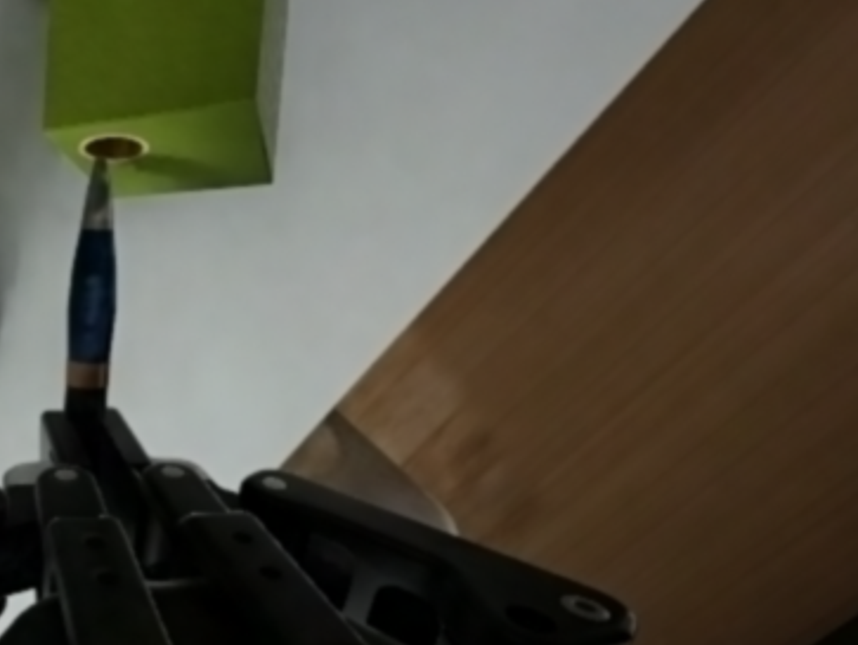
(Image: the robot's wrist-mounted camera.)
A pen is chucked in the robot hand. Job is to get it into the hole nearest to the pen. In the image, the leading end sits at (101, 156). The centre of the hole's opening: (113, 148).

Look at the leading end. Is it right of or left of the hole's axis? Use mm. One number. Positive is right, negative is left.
-3

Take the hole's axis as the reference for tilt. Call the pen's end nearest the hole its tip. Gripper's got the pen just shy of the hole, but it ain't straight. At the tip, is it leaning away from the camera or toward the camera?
Toward

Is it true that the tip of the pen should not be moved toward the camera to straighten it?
Yes

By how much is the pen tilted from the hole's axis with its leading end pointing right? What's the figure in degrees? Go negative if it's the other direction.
0

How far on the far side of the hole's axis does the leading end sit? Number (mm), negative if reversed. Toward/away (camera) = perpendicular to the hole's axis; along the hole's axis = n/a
0
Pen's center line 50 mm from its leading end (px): (86, 379)
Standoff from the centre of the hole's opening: 2 mm
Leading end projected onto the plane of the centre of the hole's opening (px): (102, 148)
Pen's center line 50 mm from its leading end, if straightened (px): (86, 385)
